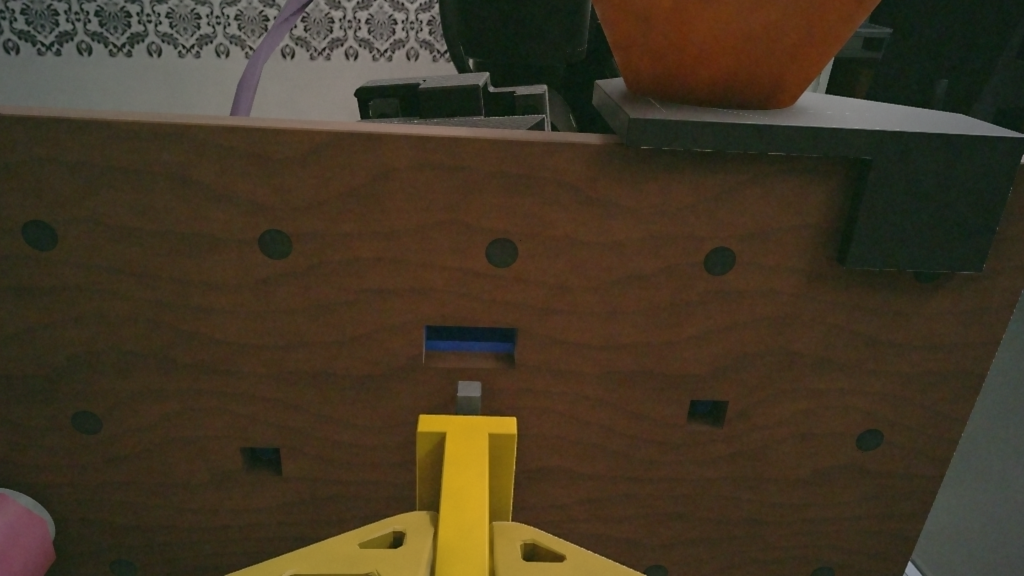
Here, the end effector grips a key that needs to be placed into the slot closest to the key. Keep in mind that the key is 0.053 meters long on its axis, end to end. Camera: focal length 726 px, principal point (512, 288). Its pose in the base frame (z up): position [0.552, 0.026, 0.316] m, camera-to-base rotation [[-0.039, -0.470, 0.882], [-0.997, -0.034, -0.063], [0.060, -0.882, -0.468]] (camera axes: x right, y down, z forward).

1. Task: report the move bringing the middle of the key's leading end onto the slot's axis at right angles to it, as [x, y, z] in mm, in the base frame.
[0.1, -0.1, 2.4]
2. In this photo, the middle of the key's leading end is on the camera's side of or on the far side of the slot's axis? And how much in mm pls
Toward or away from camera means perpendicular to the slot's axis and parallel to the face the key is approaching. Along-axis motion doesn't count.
Far side, 2 mm
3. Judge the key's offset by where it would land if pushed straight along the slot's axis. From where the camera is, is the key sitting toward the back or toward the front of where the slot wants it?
back
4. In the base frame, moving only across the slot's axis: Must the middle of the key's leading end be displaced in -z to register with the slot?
No
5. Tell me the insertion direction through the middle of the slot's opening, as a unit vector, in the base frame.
[1.00, 0.00, -0.02]
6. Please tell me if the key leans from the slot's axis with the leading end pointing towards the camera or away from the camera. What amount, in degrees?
Away, 0.1 deg
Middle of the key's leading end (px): (467, 419)
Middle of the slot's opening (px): (470, 347)
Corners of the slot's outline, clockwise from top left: (423, 325), (518, 328), (515, 368), (423, 365)
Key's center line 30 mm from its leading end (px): (462, 557)
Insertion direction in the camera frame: [-0.04, -0.45, 0.89]
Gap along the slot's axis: 20 mm
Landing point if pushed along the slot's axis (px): (469, 358)
